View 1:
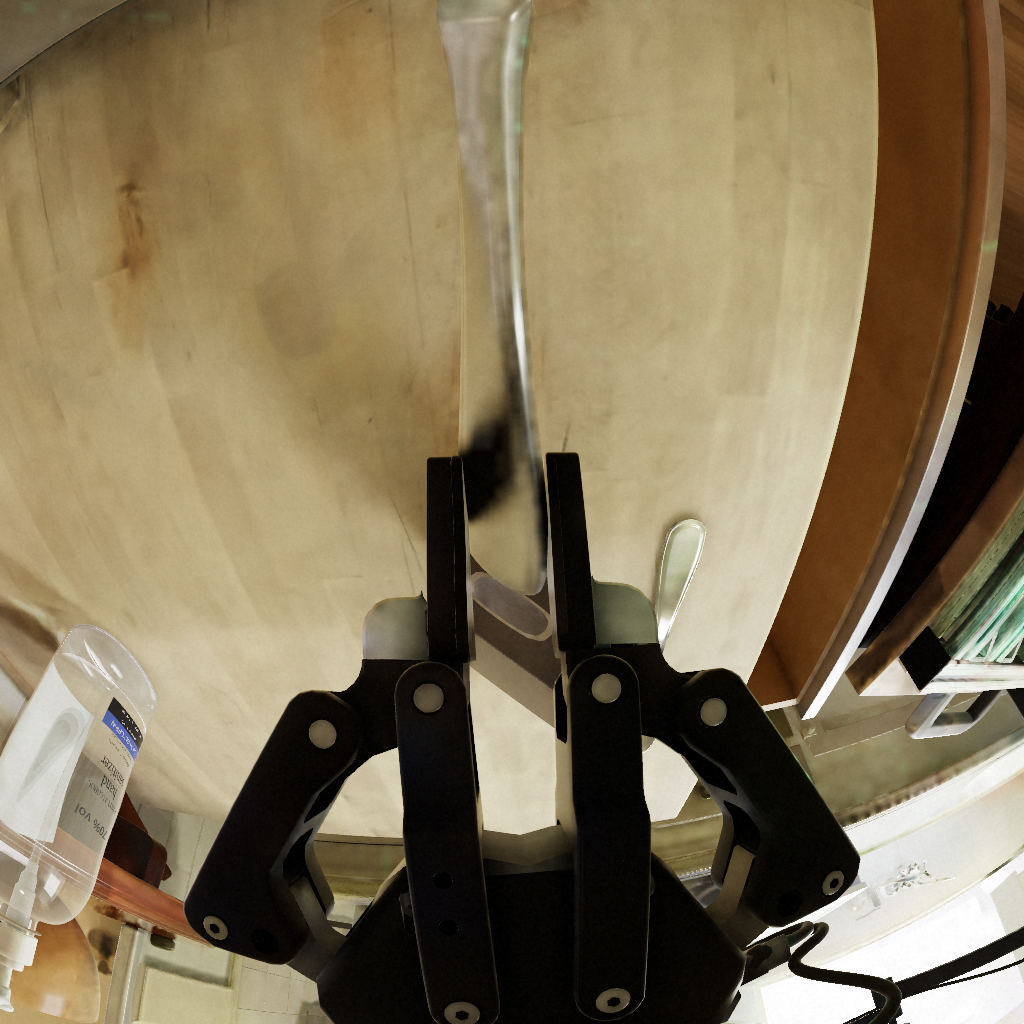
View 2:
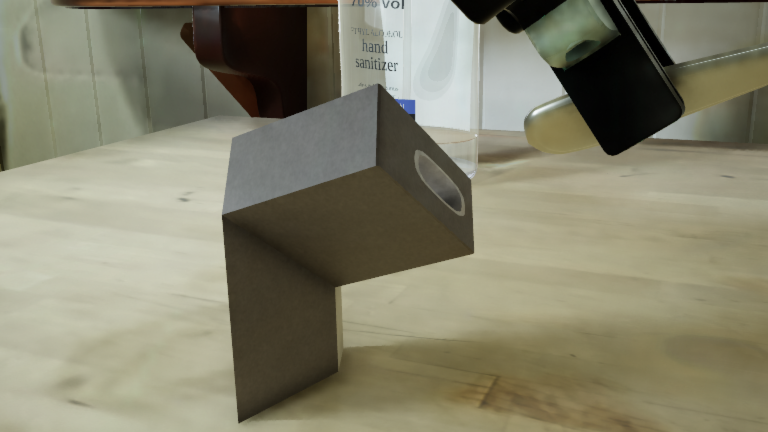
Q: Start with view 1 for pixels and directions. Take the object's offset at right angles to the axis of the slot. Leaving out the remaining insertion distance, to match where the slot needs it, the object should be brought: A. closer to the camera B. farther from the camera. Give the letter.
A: B

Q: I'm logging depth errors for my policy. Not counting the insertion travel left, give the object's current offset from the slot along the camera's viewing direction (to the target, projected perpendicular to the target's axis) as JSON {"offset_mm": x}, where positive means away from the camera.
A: {"offset_mm": -5.8}
